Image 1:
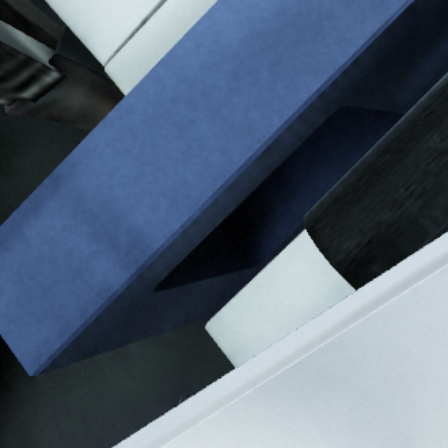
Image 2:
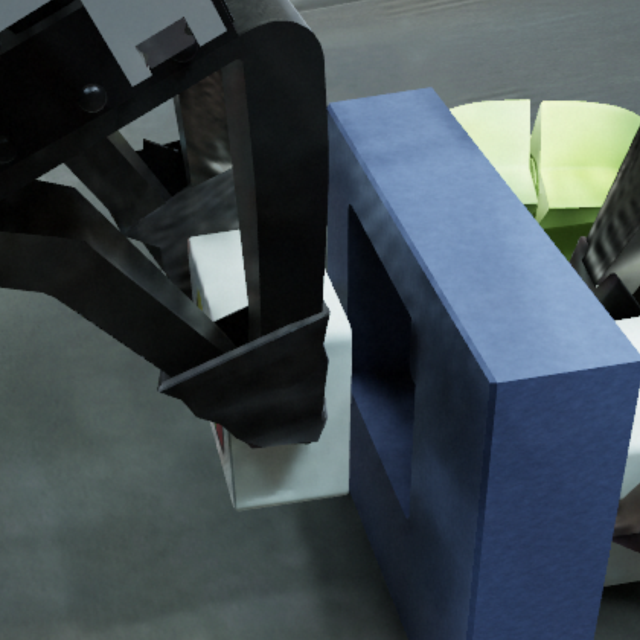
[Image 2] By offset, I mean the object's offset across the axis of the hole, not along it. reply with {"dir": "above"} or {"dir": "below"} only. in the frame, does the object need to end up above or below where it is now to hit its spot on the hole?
{"dir": "below"}

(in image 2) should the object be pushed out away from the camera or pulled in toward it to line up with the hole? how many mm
pushed out away from the camera, 2.1 mm

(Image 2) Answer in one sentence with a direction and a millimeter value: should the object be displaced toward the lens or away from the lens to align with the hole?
It should be displaced 2.1 mm away from the lens.
